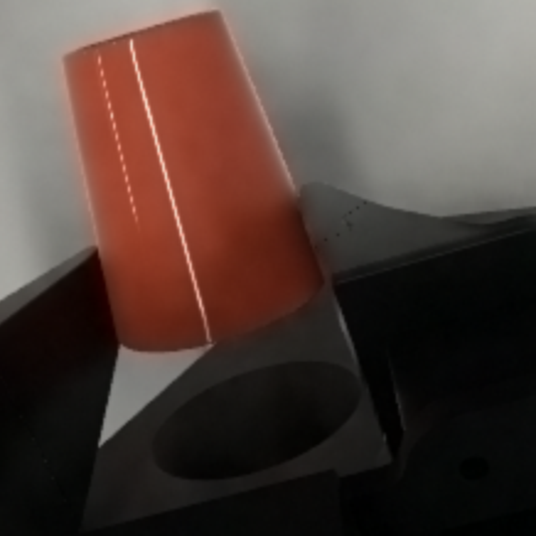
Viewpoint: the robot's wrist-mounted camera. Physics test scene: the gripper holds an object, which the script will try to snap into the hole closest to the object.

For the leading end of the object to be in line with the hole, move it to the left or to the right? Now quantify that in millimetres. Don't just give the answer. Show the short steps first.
Leading end at (223, 302), hole at (255, 415)
Gap along the axis ≈ 23.7 mm
Pushed straight in, it lands at (259, 419)
Its miss has a component of 2.3 px to the right
Scale that way ≈ 5.29 px/mm
Offset = 2.3 / 5.29 = 0.4 mm
Answer: 0.4 mm left
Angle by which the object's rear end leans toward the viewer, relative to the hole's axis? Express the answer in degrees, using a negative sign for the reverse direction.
-1
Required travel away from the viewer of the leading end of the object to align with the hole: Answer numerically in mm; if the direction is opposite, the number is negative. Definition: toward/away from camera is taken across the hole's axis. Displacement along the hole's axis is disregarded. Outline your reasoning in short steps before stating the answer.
Leading end at (223, 302), hole at (255, 415)
Gap along the axis ≈ 23.7 mm
Pushed straight in, it lands at (259, 419)
Its miss has a component of 5.6 px toward the viewer
Scale that way ≈ 2.35 px/mm
Offset = 5.6 / 2.35 = 2.4 mm
Answer: +2.4
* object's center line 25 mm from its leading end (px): (184, 175)
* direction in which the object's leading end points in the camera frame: [0.28, 0.96, 0.06]
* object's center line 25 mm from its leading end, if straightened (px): (183, 176)
